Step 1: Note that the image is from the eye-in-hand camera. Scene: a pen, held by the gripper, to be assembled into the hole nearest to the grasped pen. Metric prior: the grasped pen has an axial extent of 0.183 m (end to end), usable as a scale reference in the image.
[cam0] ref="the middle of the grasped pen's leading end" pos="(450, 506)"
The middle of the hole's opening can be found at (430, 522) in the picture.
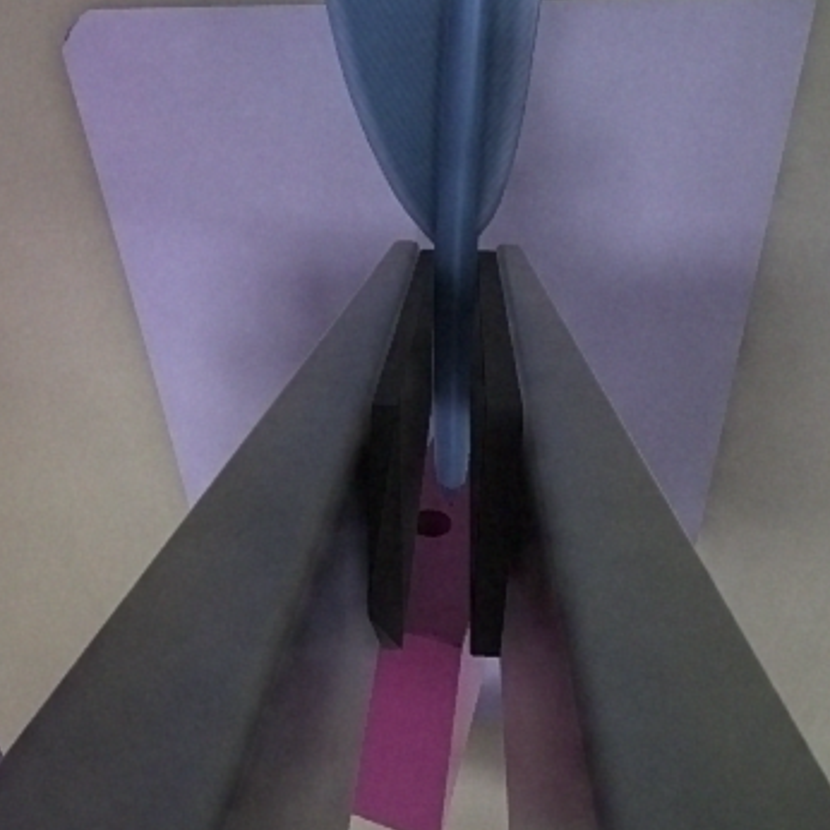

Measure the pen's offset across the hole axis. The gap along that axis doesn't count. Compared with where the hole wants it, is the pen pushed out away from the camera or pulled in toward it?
Pushed out
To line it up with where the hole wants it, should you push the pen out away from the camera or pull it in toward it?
Pull in
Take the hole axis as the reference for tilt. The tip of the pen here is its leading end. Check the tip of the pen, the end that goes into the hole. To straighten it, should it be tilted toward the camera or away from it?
Toward the camera
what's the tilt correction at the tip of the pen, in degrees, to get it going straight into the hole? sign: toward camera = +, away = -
+12°
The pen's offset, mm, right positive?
3.9 mm
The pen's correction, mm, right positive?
-3.9 mm
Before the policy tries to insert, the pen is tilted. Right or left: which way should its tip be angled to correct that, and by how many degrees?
Left, 4 degrees
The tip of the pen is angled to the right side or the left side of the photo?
It is angled to the right side.
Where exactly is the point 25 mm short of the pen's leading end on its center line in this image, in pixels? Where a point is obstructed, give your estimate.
(450, 418)
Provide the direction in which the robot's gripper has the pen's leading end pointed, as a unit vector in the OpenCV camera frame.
[0.00, 0.79, 0.61]
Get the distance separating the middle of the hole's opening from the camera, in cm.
12.2 cm
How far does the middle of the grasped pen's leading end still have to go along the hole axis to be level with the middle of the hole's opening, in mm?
2.6 mm
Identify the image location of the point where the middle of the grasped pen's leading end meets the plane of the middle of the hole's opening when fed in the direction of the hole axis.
(449, 515)
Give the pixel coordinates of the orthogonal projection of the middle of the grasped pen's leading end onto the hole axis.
(431, 513)
